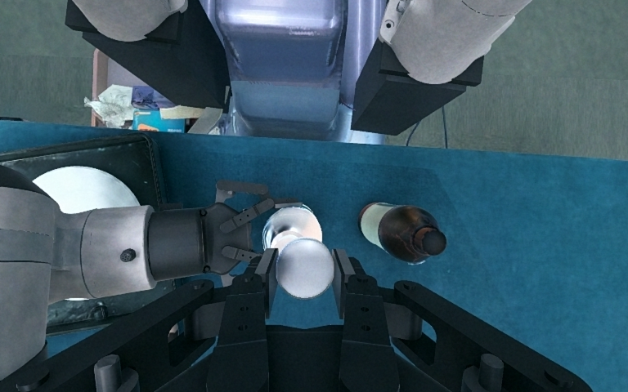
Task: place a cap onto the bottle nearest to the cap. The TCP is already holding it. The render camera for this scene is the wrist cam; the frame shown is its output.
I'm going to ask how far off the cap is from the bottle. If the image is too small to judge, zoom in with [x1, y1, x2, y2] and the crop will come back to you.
[250, 180, 380, 310]
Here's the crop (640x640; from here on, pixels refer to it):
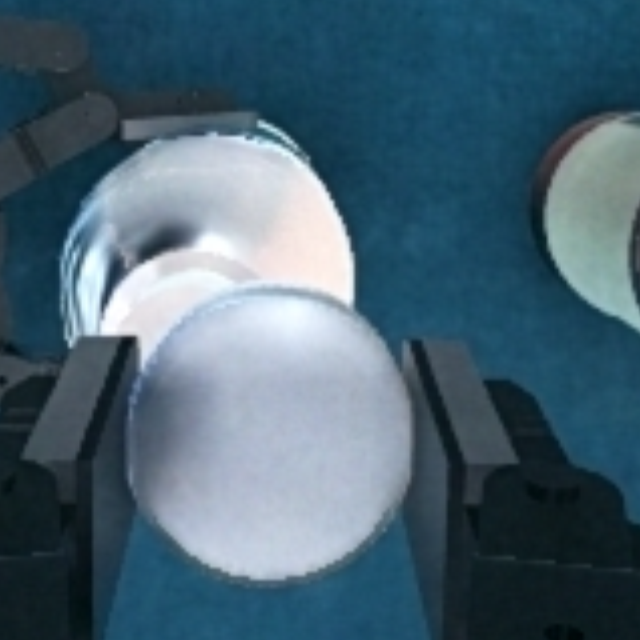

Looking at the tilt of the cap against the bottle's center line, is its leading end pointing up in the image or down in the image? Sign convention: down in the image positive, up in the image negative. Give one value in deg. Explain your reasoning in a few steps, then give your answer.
Leading end at (270, 406)
10 mm back along its center line: (270, 428)
If it were straight, that would be at (271, 427)
The difference has a component of 0.9 px down in the image
At about 8.49 px/mm, that's 0.9 / 8.49 = 0.1 mm
Its tail end leans asin(0.1 / 10) = 1° that way, so its leading end points up in the image
=> -1

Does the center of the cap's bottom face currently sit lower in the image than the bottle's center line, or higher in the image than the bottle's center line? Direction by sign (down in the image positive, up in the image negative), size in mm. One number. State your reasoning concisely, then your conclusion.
Leading end at (270, 406), bottle at (188, 364)
Gap along the axis ≈ 43.7 mm
Pushed straight on, it lands at (268, 335)
Its miss has a component of 27.8 px up in the image
Scale that way ≈ 6.26 px/mm
Offset = 27.8 / 6.26 = 4.4 mm
=> -4.4

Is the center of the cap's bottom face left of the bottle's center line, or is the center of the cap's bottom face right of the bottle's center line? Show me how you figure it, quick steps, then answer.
Leading end at (270, 406), bottle at (188, 364)
Gap along the axis ≈ 43.7 mm
Pushed straight on, it lands at (268, 335)
Its miss has a component of 79.9 px right
Scale that way ≈ 6.31 px/mm
Offset = 79.9 / 6.31 = 12.7 mm
=> Right

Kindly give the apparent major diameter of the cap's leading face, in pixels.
260 px

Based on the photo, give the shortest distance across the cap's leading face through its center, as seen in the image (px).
254 px

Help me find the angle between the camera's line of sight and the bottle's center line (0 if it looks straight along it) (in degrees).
13 degrees

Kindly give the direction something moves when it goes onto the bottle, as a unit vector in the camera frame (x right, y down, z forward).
[-0.04, 0.00, 1.00]

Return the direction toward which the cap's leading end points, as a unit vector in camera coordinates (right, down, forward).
[-0.03, -0.01, 1.00]

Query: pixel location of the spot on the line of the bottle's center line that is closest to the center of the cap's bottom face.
(168, 442)

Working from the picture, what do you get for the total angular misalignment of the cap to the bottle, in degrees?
1 degree

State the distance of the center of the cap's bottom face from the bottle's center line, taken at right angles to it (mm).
13.4 mm
